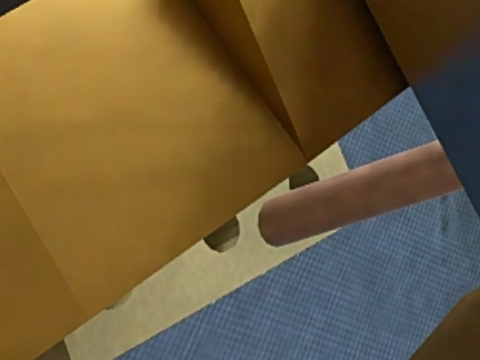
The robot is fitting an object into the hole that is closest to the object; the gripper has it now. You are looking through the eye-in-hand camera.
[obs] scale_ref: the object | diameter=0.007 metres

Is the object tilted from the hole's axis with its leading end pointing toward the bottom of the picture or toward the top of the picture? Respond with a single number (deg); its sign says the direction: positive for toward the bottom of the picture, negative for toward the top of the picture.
-6
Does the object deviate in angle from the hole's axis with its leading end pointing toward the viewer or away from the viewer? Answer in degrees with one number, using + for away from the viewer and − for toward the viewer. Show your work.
If it were straight, the object would be seen about 49° from end-on
It's seen about 39° from end-on
Its rear end leans 49 - 39 = 10° toward the viewer, so its leading end points away from the viewer
Final answer: 10
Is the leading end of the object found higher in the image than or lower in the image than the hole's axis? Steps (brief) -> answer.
Leading end at (275, 222), hole at (219, 226)
Gap along the axis ≈ 9.9 mm
Pushed straight in, it lands at (224, 248)
Its miss has a component of 21.9 px toward the bottom of the picture
Scale that way ≈ 6.95 px/mm
Offset = 21.9 / 6.95 = 3.2 mm
Final answer: lower
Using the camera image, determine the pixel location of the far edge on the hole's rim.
(237, 217)
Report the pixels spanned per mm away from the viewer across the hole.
5.3
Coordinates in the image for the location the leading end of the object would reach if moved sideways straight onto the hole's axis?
(269, 200)
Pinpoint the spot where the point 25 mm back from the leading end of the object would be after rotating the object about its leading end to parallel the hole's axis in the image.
(410, 151)
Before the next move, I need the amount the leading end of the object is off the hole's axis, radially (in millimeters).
3.2 mm
